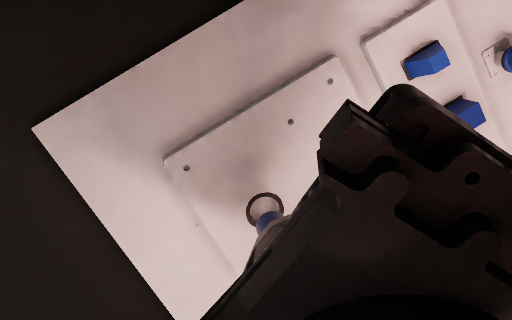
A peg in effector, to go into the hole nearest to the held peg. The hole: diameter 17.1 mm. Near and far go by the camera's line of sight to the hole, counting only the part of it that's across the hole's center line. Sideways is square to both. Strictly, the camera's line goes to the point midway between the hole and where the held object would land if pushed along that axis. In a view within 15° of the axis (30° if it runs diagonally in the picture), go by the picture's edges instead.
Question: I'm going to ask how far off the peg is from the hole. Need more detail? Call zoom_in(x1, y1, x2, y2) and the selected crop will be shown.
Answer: zoom_in(220, 140, 330, 250)
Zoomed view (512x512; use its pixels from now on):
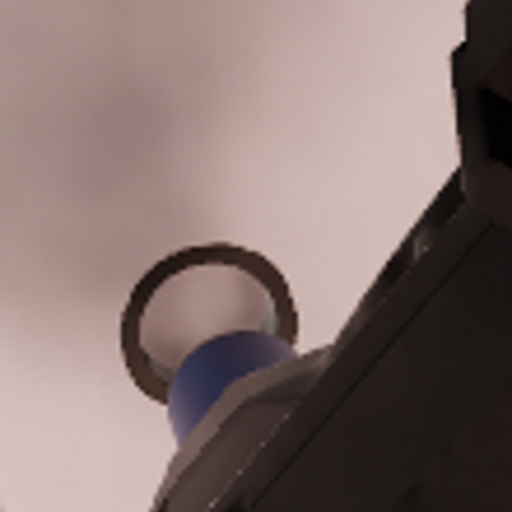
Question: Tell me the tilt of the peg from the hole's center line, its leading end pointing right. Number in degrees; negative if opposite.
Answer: 0
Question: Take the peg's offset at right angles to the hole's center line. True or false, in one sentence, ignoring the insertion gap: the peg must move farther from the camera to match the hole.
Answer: True, it must move farther from the camera.
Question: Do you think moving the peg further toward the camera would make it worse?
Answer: Yes
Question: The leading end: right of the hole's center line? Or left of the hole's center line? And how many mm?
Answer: 0 mm
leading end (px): (242, 402)
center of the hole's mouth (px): (209, 330)
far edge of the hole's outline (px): (238, 389)
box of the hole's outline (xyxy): [139, 264, 277, 396]
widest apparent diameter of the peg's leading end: 152 px
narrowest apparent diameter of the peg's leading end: 143 px
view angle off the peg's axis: 21 degrees
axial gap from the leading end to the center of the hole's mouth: 32 mm
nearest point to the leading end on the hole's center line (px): (260, 435)
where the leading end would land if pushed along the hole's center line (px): (192, 301)
